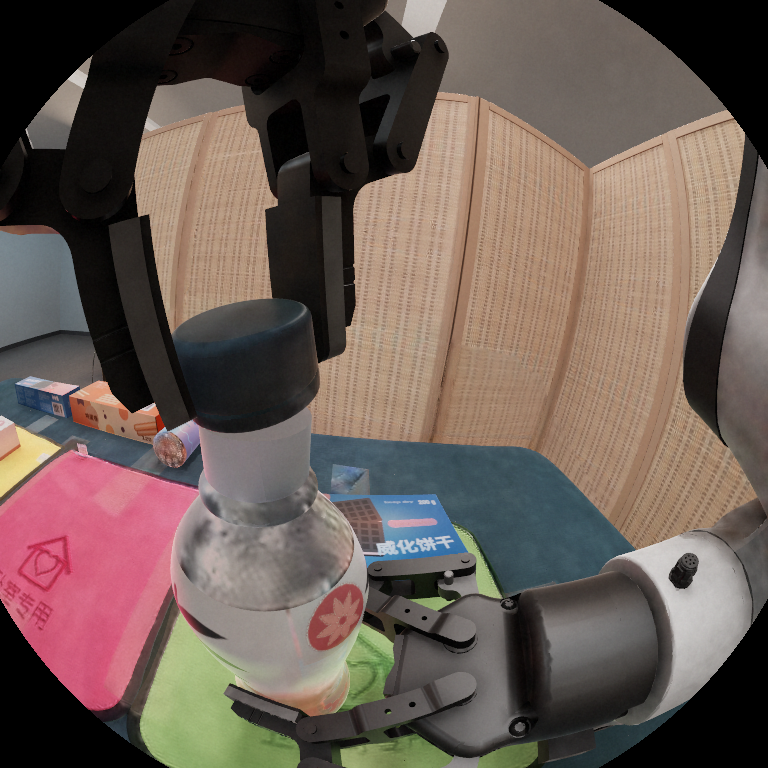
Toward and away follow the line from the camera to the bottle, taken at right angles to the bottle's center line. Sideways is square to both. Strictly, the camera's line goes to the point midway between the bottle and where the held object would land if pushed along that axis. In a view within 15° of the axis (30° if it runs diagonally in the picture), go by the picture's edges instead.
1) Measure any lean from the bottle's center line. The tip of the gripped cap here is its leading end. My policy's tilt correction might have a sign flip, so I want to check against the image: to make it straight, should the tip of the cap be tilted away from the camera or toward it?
The tip should be tilted toward the camera.
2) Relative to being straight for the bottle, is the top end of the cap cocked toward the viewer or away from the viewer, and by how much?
Toward the viewer, 10°
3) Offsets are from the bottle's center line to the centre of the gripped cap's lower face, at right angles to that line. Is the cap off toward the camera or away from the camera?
away from the camera
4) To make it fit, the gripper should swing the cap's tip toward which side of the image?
Left
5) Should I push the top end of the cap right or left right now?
Right
